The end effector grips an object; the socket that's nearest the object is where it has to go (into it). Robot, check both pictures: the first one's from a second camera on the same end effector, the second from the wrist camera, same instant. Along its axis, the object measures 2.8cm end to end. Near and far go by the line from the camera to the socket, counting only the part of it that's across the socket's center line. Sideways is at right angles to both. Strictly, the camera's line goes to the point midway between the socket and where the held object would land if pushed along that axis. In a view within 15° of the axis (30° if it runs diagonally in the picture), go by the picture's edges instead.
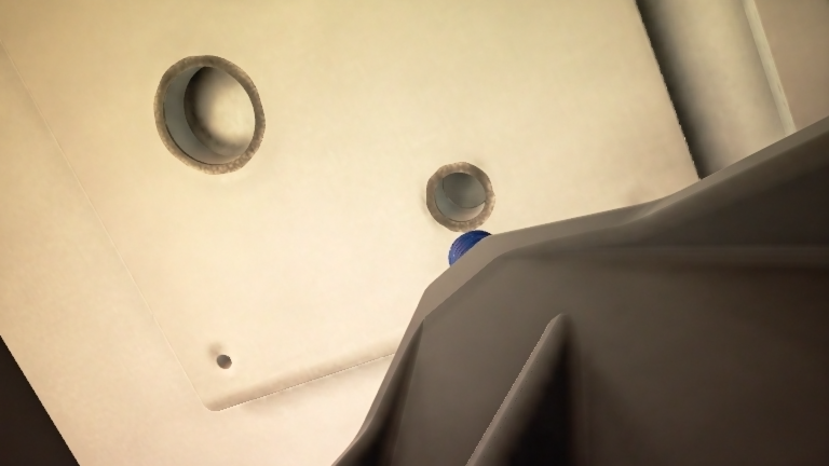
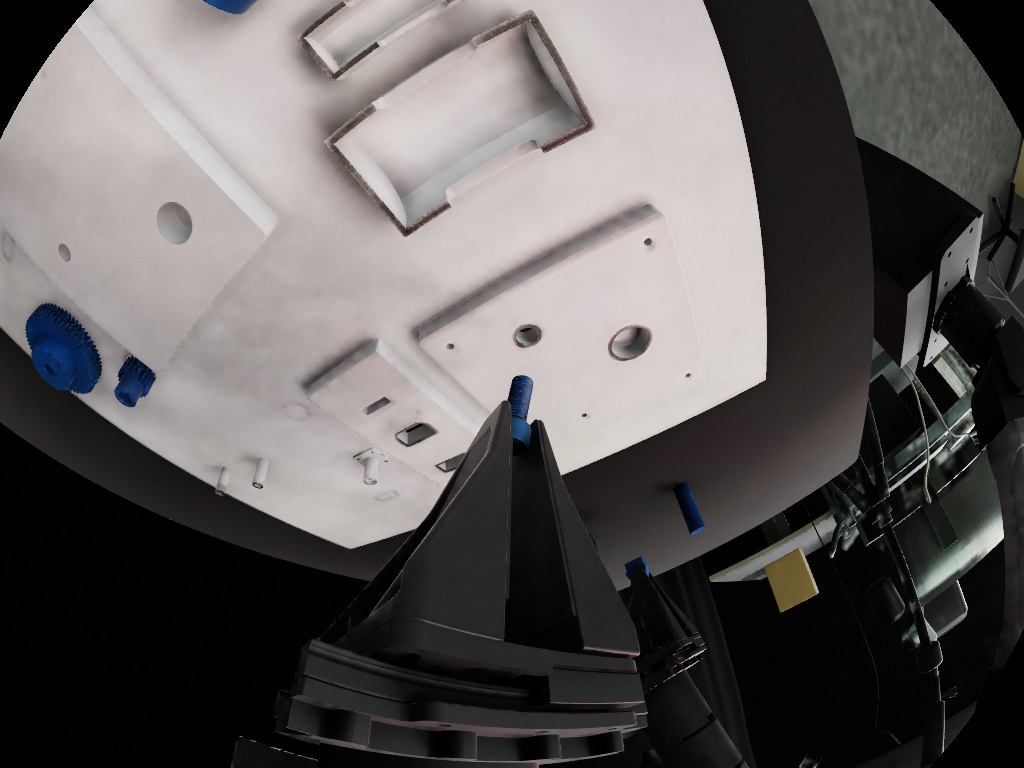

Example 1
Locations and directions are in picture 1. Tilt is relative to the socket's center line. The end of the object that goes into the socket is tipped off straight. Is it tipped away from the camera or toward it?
away

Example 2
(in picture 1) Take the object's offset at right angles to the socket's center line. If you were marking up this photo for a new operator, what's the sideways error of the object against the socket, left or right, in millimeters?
Right, 5.9 mm

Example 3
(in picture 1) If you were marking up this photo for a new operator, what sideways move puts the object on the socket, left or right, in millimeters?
Left, 5.9 mm

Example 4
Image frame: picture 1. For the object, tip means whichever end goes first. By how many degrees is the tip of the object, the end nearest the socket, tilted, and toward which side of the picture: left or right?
17° to the left
